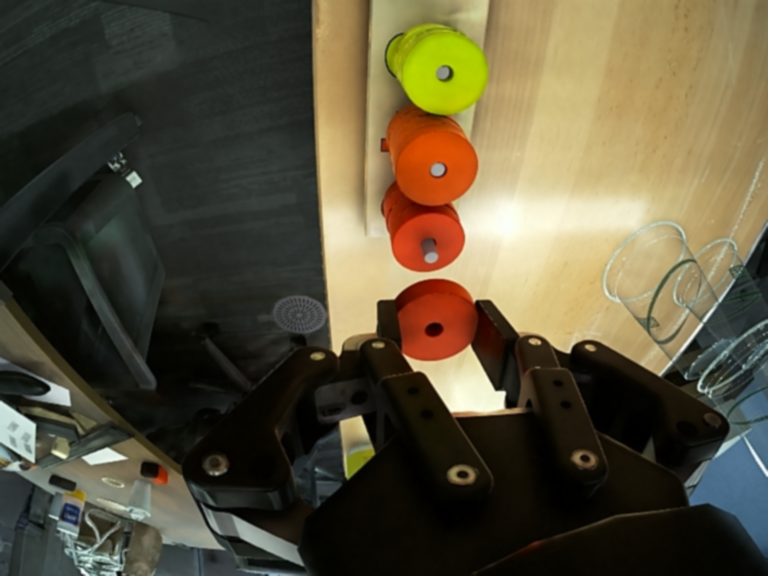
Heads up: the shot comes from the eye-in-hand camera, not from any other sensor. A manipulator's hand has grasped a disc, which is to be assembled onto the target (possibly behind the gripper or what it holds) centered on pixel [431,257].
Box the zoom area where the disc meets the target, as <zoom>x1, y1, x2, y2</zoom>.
<zoom>370, 230, 510, 370</zoom>
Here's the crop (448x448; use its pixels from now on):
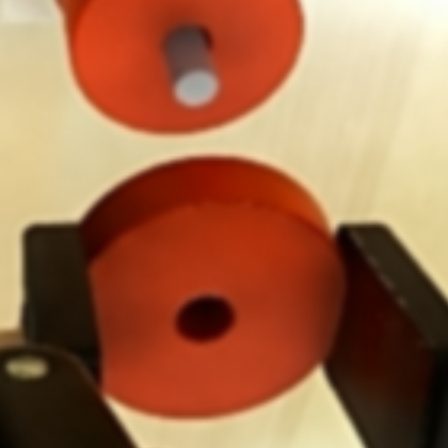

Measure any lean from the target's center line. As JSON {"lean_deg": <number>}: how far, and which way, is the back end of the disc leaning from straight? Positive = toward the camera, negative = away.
{"lean_deg": 10}

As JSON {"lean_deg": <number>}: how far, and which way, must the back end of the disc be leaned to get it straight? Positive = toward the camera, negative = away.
{"lean_deg": -10}

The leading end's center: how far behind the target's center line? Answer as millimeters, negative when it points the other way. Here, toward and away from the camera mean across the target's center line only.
+4.8

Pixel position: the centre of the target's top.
(196, 89)

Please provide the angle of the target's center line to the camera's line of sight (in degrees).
41°

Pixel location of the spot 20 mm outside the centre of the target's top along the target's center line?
(224, 182)

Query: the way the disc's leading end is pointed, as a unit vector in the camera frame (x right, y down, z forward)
[-0.05, -0.56, 0.83]

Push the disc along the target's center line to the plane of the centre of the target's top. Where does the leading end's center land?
(161, 124)
